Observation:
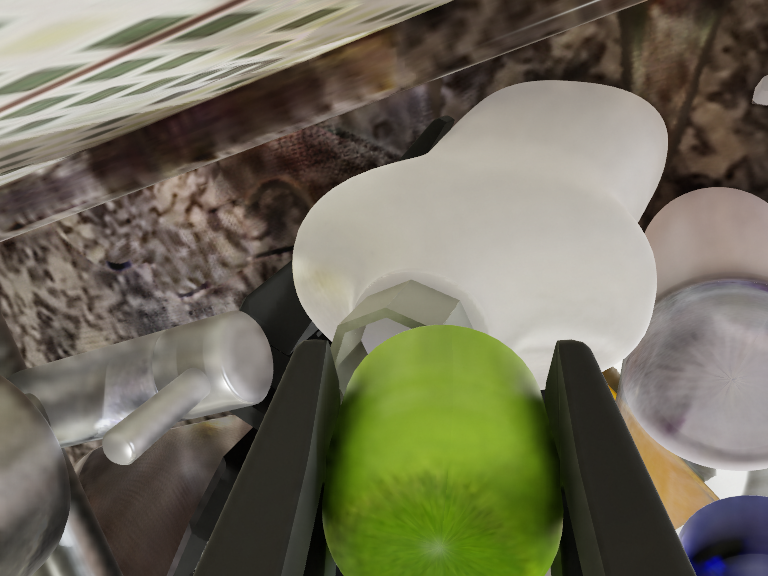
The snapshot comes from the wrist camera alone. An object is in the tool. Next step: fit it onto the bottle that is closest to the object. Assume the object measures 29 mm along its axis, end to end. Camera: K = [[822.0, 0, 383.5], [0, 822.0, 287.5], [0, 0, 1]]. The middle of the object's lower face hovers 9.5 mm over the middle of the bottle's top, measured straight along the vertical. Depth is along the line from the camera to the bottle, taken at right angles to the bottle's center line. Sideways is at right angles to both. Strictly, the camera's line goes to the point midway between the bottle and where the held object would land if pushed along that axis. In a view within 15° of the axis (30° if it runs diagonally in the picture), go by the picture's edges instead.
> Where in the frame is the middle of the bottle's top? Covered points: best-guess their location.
(390, 377)

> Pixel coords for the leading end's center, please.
(442, 418)

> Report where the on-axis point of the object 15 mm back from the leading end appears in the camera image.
(441, 474)

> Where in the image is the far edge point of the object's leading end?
(395, 497)

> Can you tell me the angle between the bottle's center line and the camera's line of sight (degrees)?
30.9

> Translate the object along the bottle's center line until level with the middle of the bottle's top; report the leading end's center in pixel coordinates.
(459, 387)

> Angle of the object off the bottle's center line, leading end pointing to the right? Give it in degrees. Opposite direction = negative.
-10.3

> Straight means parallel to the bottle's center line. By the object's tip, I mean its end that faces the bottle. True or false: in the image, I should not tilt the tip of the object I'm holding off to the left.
True

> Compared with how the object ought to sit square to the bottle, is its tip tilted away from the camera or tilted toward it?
Away from the camera

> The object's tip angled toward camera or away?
away

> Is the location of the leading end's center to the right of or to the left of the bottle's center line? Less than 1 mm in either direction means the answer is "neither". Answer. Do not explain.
right
